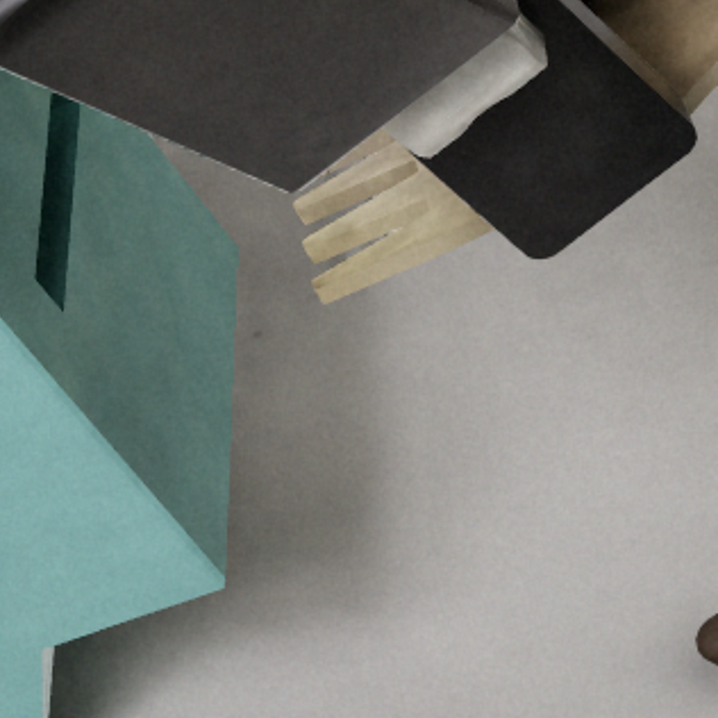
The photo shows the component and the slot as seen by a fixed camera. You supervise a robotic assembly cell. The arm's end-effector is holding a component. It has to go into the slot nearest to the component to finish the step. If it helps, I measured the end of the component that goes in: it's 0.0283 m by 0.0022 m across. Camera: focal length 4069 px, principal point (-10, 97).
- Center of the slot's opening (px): (58, 185)
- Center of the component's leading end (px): (303, 233)
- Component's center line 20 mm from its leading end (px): (471, 147)
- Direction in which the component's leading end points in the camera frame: [-0.86, 0.46, 0.22]
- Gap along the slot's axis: 16.6 mm
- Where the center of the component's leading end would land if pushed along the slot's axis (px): (167, 284)
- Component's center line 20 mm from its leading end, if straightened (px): (472, 169)
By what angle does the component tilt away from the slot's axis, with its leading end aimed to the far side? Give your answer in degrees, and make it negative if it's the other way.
-11
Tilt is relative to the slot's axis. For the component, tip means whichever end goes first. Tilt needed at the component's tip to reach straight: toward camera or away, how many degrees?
Away, 11°
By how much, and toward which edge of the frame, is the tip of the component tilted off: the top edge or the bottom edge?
6° toward the bottom edge
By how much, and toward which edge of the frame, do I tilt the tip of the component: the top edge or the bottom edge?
6° toward the top edge
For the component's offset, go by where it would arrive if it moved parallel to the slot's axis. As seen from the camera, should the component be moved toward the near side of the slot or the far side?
near
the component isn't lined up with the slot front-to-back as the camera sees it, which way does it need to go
forward, toward the camera
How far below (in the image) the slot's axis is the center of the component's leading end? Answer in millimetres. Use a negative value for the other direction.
+13.8
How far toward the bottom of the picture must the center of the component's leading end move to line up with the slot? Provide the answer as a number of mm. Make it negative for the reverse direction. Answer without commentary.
-13.8
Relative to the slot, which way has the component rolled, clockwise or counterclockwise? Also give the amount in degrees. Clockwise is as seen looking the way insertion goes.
Clockwise, 7°
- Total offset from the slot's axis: 22.5 mm
